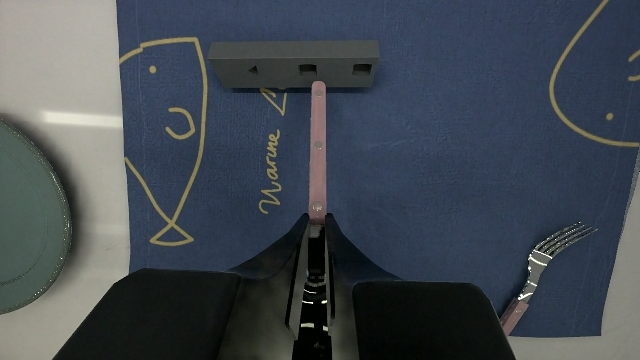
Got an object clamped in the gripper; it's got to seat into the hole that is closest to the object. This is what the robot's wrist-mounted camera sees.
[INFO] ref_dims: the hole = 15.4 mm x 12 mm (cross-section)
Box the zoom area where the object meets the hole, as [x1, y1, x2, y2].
[260, 40, 360, 140]
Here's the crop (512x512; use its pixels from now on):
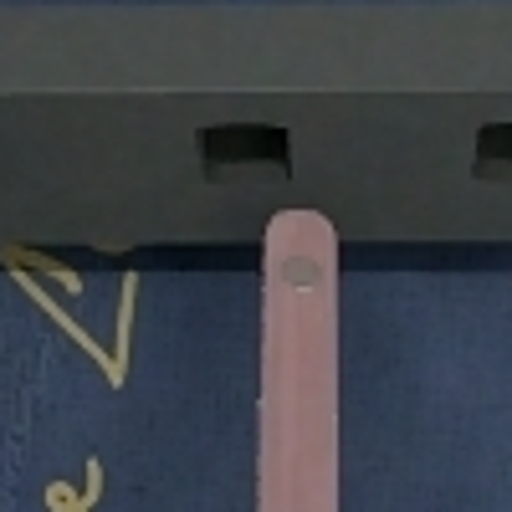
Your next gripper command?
Turn the object 6.7° counterclockwise, as seen from its rear end. Move the object 9.7 mm left. Then guide it straight in.
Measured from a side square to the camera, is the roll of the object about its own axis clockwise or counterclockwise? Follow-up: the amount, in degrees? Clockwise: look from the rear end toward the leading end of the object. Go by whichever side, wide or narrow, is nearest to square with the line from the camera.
Clockwise, 4.4°
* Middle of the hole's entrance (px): (244, 155)
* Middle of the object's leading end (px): (299, 224)
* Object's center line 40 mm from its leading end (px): (297, 436)
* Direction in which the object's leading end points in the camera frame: [0.01, -0.95, 0.31]
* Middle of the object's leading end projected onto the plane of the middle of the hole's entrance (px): (301, 158)
